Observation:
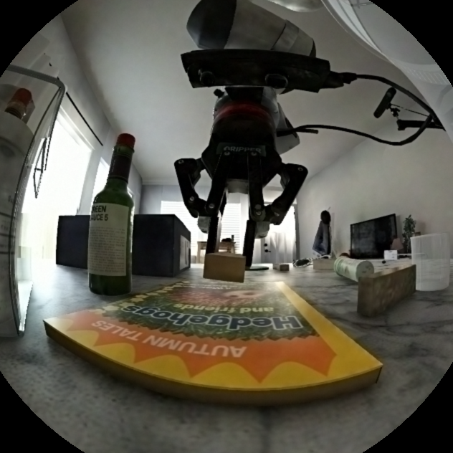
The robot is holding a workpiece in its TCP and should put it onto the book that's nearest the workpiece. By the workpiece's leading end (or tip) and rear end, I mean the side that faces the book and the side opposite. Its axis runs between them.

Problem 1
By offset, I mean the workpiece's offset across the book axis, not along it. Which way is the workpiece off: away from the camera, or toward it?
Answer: away
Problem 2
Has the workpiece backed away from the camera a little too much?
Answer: Yes
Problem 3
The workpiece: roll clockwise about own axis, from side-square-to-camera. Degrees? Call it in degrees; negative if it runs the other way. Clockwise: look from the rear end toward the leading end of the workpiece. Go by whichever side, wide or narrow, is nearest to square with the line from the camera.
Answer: +5
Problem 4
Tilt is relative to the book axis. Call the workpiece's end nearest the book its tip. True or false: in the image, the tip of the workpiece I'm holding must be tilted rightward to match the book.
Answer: True
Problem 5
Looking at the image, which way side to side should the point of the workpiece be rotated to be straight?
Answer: Right
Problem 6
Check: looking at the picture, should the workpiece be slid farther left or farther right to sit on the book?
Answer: Farther left
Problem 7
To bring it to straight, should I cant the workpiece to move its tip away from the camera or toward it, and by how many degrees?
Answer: Tip toward the camera, 2°
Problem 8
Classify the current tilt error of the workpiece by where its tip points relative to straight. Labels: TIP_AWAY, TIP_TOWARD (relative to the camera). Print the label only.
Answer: TIP_AWAY
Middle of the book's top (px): (218, 300)
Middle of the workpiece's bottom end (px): (228, 273)
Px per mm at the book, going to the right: 1.3
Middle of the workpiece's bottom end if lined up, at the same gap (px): (218, 274)
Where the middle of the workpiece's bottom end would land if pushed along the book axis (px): (228, 297)
